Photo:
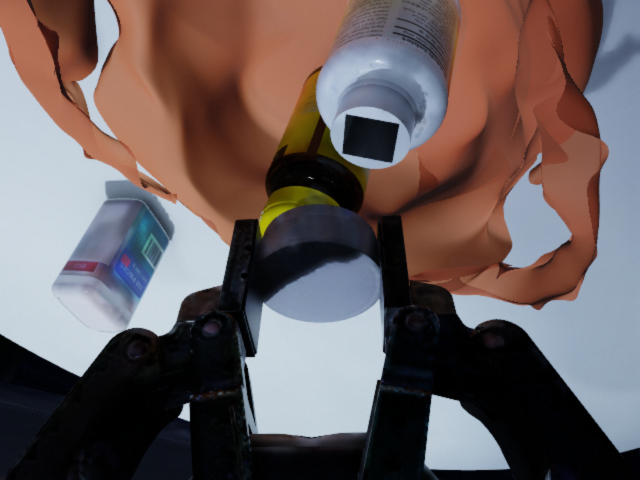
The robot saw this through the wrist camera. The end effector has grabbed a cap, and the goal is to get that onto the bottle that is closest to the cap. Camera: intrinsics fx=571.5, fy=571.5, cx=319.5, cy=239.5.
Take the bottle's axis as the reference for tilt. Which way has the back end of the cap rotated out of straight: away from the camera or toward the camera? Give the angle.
Toward the camera, 7°

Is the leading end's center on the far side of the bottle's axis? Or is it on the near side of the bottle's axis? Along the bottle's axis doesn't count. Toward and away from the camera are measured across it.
near side

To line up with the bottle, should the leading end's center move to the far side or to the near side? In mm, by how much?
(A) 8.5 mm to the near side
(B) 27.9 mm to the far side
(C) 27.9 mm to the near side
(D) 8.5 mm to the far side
D

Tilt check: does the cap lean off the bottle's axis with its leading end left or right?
left

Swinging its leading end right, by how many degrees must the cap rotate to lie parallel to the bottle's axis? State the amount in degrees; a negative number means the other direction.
12
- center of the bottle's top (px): (369, 139)
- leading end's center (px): (319, 245)
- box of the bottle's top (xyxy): [330, 106, 410, 169]
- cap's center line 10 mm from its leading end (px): (319, 269)
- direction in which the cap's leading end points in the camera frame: [0.02, -0.73, 0.68]
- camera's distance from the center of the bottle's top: 23.2 cm
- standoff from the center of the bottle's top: 63.3 mm
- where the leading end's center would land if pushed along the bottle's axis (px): (358, 118)
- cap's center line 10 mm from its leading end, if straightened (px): (312, 270)
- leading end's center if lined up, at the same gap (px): (334, 265)
